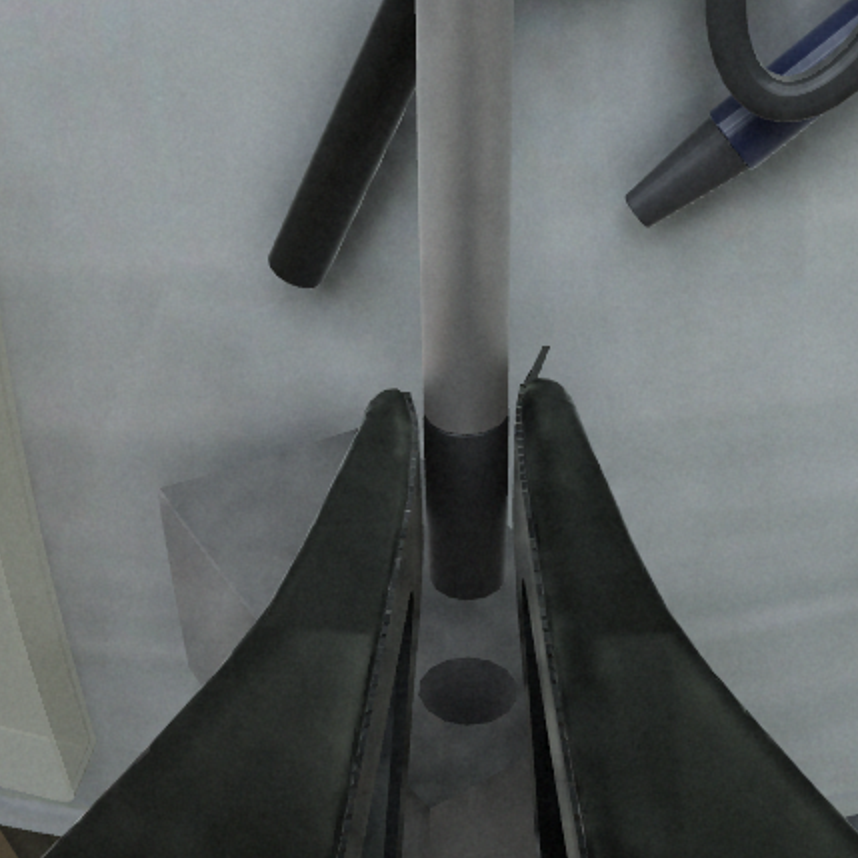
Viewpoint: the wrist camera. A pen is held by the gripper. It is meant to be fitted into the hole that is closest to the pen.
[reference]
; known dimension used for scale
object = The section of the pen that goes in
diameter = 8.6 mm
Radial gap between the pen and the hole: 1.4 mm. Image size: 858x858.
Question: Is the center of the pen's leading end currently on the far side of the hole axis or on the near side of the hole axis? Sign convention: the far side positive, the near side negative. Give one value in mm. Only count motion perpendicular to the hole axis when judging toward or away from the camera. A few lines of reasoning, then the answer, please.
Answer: Leading end at (467,574), hole at (468,690)
Gap along the axis ≈ 15.8 mm
Pushed straight in, it lands at (466,667)
Its miss has a component of 23.1 px to the far side
Scale that way ≈ 5.86 px/mm
Offset = 23.1 / 5.86 = 3.9 mm
Final answer: 3.9
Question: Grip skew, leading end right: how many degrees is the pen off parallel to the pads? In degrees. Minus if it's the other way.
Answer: 0
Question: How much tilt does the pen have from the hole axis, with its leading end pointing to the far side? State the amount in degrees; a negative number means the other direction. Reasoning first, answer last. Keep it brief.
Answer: Leading end at (467,574)
50 mm back along its center line: (464,170)
If it were straight, that would be at (473,159)
The difference has a component of 10.3 px to the near side
At about 3.65 px/mm, that's 10.3 / 3.65 = 2.8 mm
Its rear end leans asin(2.8 / 50) = 3° that way, so its leading end points to the far side
Final answer: 3
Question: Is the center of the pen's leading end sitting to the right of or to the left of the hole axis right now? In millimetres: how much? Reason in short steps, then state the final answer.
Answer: Leading end at (467,574), hole at (468,690)
Gap along the axis ≈ 15.8 mm
Pushed straight in, it lands at (466,667)
Its miss has a component of 1.9 px left
Scale that way ≈ 8.7 px/mm
Offset = 1.9 / 8.7 = 0.2 mm
Final answer: 0.2 mm left
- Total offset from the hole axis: 4.0 mm
